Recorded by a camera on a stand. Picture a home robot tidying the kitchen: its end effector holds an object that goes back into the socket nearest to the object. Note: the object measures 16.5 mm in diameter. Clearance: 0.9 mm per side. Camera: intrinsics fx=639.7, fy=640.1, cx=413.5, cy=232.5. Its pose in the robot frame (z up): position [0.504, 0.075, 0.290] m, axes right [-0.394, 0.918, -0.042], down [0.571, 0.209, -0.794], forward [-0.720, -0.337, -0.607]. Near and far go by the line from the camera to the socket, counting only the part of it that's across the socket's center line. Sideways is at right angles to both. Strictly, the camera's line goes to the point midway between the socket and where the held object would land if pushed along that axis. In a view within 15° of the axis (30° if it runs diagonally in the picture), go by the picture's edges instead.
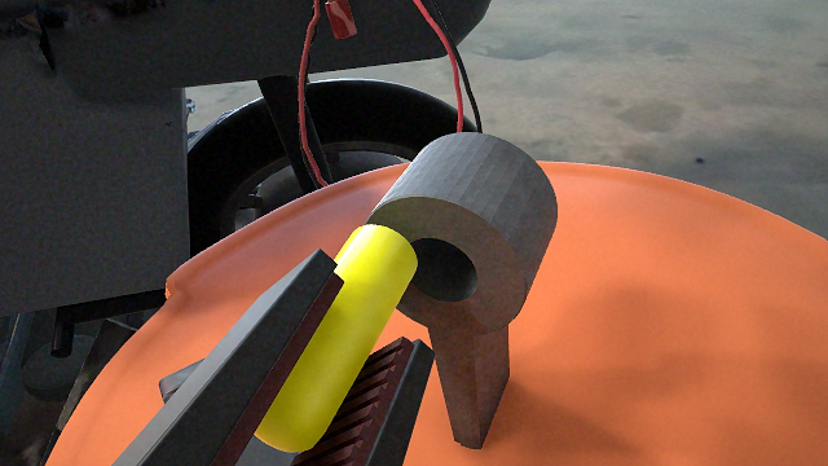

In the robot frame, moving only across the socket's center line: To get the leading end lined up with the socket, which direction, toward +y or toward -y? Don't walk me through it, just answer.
+y

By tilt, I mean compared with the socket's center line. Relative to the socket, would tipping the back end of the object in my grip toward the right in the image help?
No

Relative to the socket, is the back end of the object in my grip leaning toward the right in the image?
Yes

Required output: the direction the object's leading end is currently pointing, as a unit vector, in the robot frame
[-1.00, -0.04, 0.05]

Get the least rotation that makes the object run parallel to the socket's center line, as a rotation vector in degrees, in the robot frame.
[0, -3, -2]

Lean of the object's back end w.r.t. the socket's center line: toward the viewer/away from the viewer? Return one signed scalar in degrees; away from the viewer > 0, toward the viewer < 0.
1.5
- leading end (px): (384, 252)
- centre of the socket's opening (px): (439, 270)
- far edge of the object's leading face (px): (371, 272)
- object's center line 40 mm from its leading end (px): (297, 393)
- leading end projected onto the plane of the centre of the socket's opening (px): (390, 243)
